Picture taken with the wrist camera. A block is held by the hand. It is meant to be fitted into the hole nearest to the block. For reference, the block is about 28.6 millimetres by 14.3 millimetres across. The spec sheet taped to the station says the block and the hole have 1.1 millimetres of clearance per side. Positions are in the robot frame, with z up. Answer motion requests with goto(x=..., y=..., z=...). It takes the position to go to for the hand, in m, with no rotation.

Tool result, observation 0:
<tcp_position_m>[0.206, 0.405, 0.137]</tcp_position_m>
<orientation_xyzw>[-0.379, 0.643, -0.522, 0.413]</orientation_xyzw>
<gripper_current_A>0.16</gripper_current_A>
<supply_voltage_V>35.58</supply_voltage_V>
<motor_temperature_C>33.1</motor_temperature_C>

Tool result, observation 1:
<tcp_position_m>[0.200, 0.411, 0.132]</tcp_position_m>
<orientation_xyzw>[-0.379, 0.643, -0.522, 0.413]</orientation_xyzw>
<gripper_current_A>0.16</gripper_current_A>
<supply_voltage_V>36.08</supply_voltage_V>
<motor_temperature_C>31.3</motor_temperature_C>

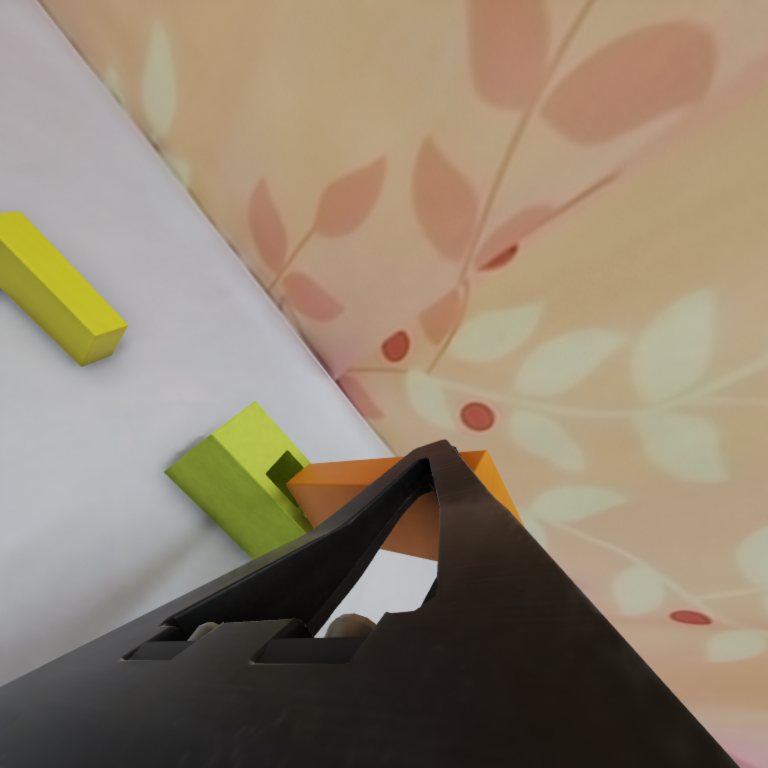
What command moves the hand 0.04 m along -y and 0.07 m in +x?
goto(x=0.270, y=0.371, z=0.132)
